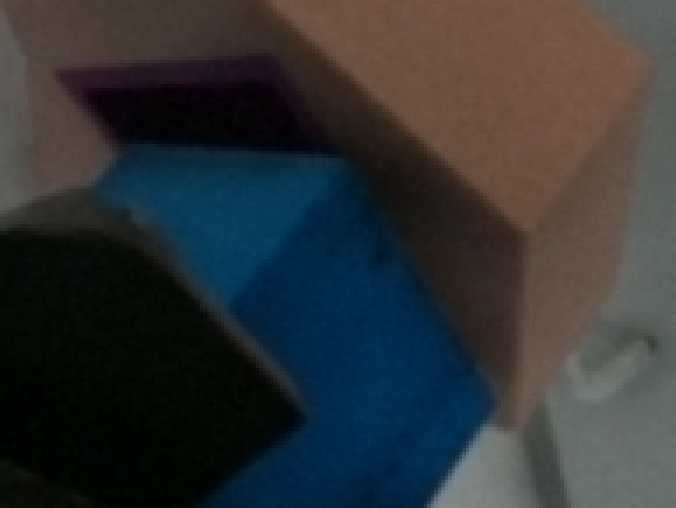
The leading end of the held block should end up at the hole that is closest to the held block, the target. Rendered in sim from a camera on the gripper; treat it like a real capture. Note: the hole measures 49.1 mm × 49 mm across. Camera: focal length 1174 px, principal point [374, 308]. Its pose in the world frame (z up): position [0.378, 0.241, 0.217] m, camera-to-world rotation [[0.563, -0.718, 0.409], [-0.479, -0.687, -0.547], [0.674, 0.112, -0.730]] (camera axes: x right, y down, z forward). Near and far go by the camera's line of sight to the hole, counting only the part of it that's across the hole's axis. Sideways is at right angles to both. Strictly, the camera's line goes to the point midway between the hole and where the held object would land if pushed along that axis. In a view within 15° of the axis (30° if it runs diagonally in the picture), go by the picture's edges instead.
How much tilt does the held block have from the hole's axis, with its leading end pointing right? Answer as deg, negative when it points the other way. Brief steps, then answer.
Leading end at [313, 270]
10 mm back along its center line: [273, 319]
If it were straight, that would be at [272, 319]
The difference has a component of 0.7 px right
At about 6.97 px/mm, that's 0.7 / 6.97 = 0.1 mm
Its tail end leans asin(0.1 / 10) = 1° that way, so its leading end points left
=> -1

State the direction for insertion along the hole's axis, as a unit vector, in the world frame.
[1.00, 0.00, 0.00]

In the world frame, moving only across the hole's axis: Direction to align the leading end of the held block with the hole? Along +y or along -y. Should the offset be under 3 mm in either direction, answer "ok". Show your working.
Move right ≈ -11.7 mm, along [0.00, -0.86, 0.51]
Move farther from the camera ≈ 4.6 mm, along [0.00, -0.51, -0.86]
y: -11.7 × -0.86 + 4.6 × -0.51 = 7.7 mm
=> +y

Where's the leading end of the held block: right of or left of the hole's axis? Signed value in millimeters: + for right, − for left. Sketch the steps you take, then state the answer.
Leading end at [313, 270], hole at [258, 213]
Gap along the axis ≈ 3.1 mm
Pushed straight in, it lands at [325, 255]
Its miss has a component of 78.5 px right
Scale that way ≈ 6.72 px/mm
Offset = 78.5 / 6.72 = 11.7 mm
=> 11.7

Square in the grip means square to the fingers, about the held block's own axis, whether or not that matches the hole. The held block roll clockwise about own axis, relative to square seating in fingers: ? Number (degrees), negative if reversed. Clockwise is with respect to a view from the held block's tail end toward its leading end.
14

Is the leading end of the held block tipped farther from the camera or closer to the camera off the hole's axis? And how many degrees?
0 deg

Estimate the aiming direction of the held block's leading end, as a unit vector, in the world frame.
[1.00, 0.01, -0.01]
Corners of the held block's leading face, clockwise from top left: [129, 139], [350, 154], [503, 404], [288, 350]
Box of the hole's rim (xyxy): [78, 79, 447, 344]
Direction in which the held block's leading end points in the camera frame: [0.55, -0.72, 0.41]
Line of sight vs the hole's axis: 66 deg
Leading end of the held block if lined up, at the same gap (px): [245, 228]
